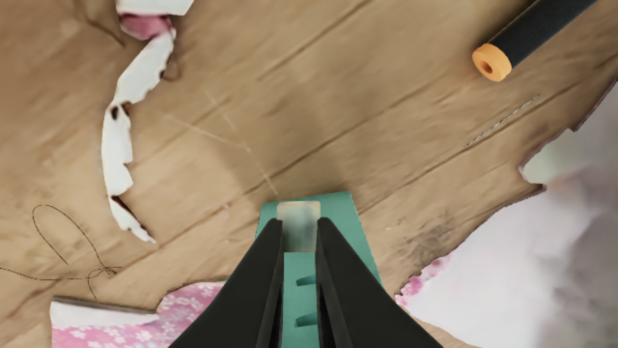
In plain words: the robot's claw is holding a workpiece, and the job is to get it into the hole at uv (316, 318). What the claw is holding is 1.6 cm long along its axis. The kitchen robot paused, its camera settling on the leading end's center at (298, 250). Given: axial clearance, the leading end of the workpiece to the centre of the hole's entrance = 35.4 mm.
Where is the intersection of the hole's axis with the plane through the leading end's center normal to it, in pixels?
(298, 229)
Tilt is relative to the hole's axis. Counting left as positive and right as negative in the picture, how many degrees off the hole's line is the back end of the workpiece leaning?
-8°
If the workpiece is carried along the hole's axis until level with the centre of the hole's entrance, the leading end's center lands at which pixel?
(317, 344)
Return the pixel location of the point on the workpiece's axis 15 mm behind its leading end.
(298, 205)
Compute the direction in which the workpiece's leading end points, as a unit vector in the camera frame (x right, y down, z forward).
[-0.02, 0.84, 0.55]
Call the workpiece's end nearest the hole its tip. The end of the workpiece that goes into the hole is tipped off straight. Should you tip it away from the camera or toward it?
toward
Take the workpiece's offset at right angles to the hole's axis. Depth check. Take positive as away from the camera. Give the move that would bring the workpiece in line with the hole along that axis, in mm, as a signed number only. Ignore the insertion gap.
+10
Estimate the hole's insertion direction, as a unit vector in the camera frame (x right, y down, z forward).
[0.15, 0.91, 0.39]
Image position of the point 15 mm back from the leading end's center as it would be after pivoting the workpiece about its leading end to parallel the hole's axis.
(288, 199)
